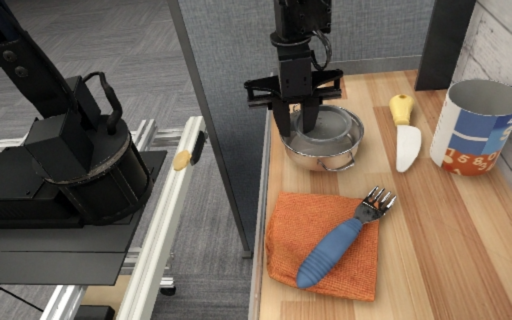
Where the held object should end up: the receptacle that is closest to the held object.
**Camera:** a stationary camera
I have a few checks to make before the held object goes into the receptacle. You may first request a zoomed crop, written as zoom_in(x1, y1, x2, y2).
zoom_in(230, 50, 400, 220)
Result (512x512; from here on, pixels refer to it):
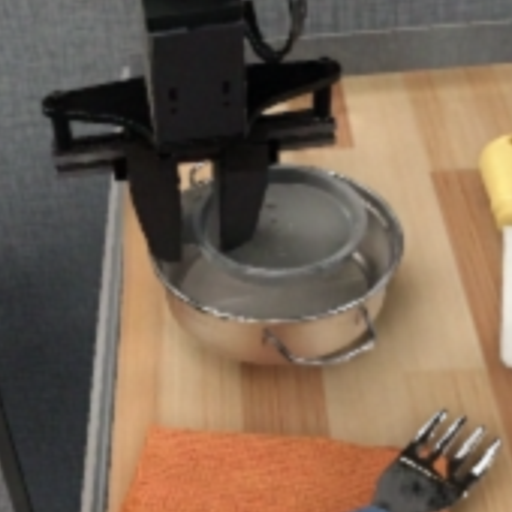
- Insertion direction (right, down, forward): [0.14, 0.71, 0.69]
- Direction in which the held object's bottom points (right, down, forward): [0.13, 0.67, 0.73]
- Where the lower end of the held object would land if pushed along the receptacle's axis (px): (277, 244)
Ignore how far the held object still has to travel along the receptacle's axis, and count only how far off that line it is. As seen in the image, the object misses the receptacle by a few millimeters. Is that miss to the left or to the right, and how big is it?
To the right, 1.9 mm
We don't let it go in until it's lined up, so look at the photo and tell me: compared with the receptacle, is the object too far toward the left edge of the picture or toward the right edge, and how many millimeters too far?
Toward the right edge, 1.9 mm
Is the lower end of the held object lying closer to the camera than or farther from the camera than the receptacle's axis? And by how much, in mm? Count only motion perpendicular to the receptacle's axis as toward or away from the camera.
5.2 mm closer
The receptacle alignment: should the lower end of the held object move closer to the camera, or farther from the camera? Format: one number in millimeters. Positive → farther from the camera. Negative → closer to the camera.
5.2
